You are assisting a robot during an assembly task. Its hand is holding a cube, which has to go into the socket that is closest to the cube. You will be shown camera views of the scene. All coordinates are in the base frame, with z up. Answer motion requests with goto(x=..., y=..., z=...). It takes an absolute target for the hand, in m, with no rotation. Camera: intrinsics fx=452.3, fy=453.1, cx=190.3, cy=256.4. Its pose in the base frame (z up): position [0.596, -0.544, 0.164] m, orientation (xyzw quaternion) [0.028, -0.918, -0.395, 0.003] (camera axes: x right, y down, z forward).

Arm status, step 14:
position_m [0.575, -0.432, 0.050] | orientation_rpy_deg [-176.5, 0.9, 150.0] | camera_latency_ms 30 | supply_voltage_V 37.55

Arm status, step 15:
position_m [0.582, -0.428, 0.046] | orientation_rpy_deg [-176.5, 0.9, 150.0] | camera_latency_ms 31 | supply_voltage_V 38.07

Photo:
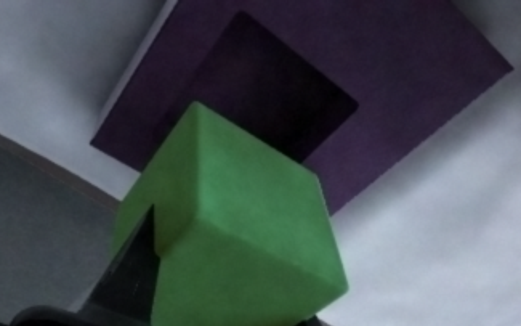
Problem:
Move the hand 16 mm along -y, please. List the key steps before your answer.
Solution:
Now at [0.582, -0.428, 0.046]
Move by [0.000, -0.016, 0.000]
x: 0.582 + 0.000 = 0.582
y: -0.428 - 0.016 = -0.444
z: 0.046 + 0.000 = 0.046
So: goto(x=0.582, y=-0.444, z=0.046)
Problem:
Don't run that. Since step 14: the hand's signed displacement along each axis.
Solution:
[0.007, 0.004, -0.004]
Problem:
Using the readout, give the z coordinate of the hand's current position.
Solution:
0.046
